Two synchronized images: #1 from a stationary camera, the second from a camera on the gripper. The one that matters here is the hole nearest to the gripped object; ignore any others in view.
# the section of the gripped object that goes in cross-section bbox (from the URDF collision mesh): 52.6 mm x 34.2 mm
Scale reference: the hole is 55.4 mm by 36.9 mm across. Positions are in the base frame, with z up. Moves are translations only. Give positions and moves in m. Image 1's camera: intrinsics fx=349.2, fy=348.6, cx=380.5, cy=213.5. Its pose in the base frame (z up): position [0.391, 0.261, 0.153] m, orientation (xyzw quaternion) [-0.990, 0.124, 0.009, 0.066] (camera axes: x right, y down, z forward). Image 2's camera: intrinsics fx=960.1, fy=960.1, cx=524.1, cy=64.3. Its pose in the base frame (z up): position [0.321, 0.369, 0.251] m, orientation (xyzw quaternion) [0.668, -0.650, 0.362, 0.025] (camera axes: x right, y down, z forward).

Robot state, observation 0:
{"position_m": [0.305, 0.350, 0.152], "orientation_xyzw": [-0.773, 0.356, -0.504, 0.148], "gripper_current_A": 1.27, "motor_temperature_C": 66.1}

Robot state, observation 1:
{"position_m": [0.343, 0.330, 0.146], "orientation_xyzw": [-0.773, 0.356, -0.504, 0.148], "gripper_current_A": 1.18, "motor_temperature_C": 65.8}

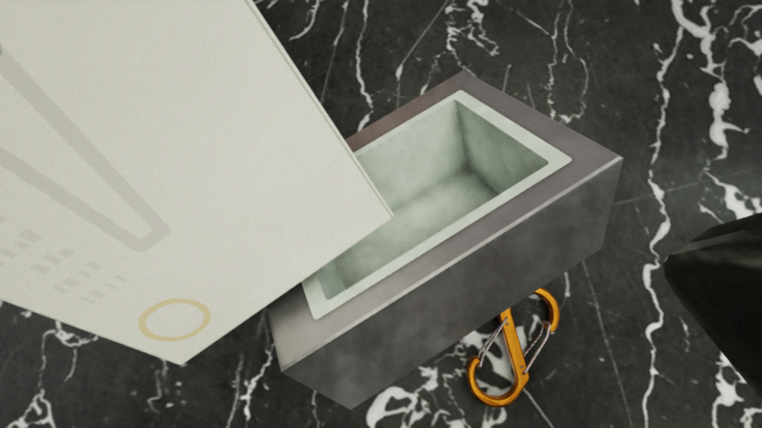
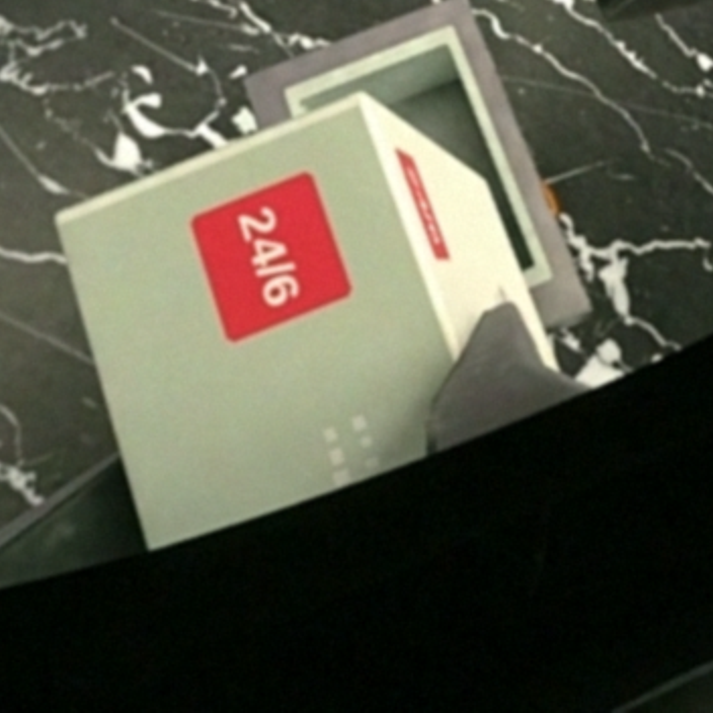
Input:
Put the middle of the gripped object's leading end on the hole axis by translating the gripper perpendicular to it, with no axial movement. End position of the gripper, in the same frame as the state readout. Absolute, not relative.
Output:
[0.375, 0.338, 0.146]
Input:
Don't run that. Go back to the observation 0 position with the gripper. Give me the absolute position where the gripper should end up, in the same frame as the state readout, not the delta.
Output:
[0.305, 0.350, 0.152]
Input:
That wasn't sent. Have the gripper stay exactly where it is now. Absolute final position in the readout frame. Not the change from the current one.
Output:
[0.343, 0.330, 0.146]
